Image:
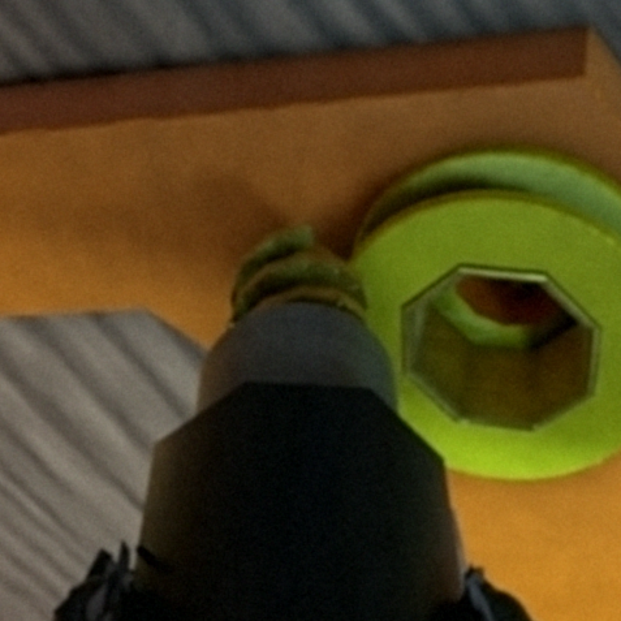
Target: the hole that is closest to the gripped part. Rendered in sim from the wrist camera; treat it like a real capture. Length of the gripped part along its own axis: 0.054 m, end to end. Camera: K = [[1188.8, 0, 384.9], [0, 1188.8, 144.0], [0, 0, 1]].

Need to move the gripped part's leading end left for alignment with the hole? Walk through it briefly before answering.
Leading end at (299, 274), hole at (497, 352)
Gap along the axis ≈ 5.1 mm
Pushed straight in, it lands at (312, 245)
Its miss has a component of 207.7 px left
Scale that way ≈ 10.27 px/mm
Offset = 207.7 / 10.27 = 20.2 mm
So: No

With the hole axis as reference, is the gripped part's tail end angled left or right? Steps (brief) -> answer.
Leading end at (299, 274)
30 mm back along its center line: (296, 515)
If it were straight, that would be at (196, 510)
The difference has a component of 97.2 px right
At about 14.04 px/mm, that's 97.2 / 14.04 = 6.9 mm
Its tail end leans asin(6.9 / 30) = 13° that way, so its leading end points left
So: Right

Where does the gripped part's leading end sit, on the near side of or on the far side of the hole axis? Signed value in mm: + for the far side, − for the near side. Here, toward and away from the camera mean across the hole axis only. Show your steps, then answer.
Leading end at (299, 274), hole at (497, 352)
Gap along the axis ≈ 5.1 mm
Pushed straight in, it lands at (312, 245)
Its miss has a component of 49.6 px to the near side
Scale that way ≈ 8.29 px/mm
Offset = 49.6 / 8.29 = 6.0 mm
So: -6.0

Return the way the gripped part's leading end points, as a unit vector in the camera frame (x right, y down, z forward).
[-0.05, -0.47, 0.88]

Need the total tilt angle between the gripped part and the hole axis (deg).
14
